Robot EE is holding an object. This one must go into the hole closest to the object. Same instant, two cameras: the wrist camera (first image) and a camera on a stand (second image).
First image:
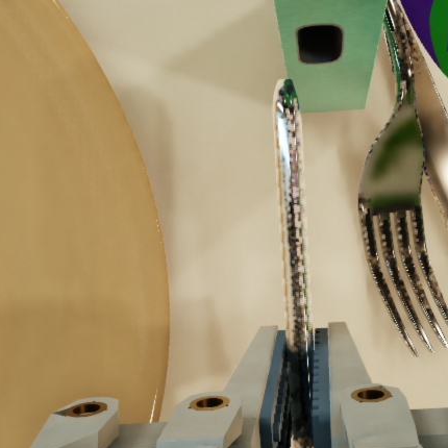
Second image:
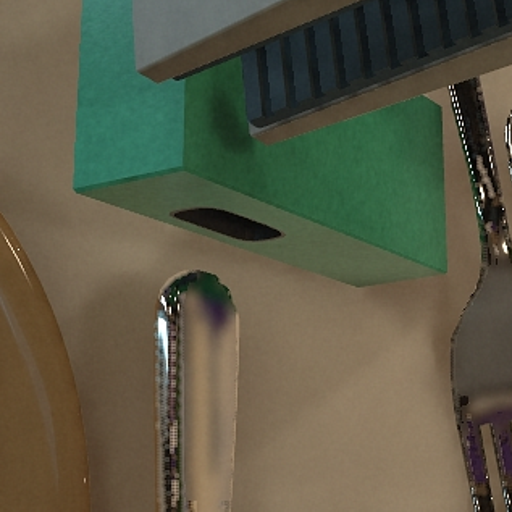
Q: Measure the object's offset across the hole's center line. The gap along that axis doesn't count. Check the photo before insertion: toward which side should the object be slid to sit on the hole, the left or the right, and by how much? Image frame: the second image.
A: The right, 5.1 mm
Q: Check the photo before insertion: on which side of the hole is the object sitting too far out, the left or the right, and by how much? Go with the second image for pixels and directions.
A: The left, 5.1 mm
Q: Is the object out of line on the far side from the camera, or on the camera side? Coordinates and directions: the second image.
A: On the far side from the camera, 6.4 mm.
